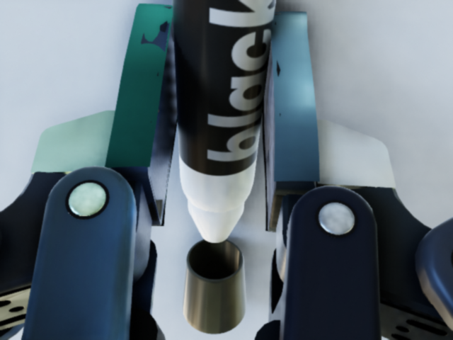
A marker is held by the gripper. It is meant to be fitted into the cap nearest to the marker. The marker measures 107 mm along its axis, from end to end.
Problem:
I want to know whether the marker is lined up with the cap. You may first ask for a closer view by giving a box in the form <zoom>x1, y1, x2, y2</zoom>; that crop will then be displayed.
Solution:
<zoom>110, 80, 350, 320</zoom>
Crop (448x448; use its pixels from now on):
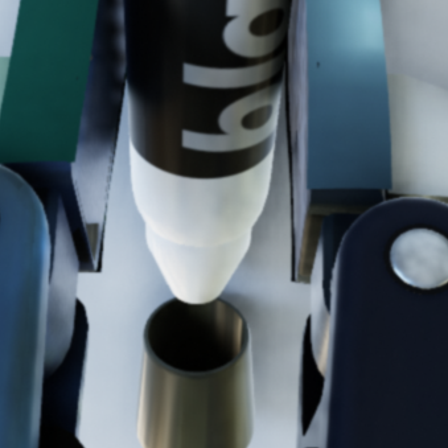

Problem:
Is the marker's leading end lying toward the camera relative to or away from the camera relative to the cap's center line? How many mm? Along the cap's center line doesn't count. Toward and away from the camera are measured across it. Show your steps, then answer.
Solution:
Leading end at (196, 282), cap at (196, 332)
Gap along the axis ≈ 8.5 mm
Pushed straight in, it lands at (196, 321)
Its miss has a component of 11.2 px away from the camera
Scale that way ≈ 5.09 px/mm
Offset = 11.2 / 5.09 = 2.2 mm
Final answer: 2.2 mm away

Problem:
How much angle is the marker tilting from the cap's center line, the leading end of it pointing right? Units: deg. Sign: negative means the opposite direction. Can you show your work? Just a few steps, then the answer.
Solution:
Leading end at (196, 282)
30 mm back along its center line: (202, 120)
If it were straight, that would be at (198, 113)
The difference has a component of 4.0 px right
At about 8.12 px/mm, that's 4.0 / 8.12 = 0.5 mm
Its back end leans asin(0.5 / 30) = 1° that way, so its leading end points left
Final answer: -1

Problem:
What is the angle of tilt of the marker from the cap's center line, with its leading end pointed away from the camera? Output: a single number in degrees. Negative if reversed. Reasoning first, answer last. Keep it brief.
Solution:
If it were straight, the marker would be seen about 44° from end-on
It's seen about 41° from end-on
Its back end leans 44 - 41 = 3° toward the camera, so its leading end points away from the camera
Final answer: 3
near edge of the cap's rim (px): (196, 372)
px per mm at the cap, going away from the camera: 5.2
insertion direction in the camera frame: [-0.02, 0.78, 0.62]
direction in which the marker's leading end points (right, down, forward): [-0.04, 0.75, 0.66]
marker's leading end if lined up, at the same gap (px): (197, 293)
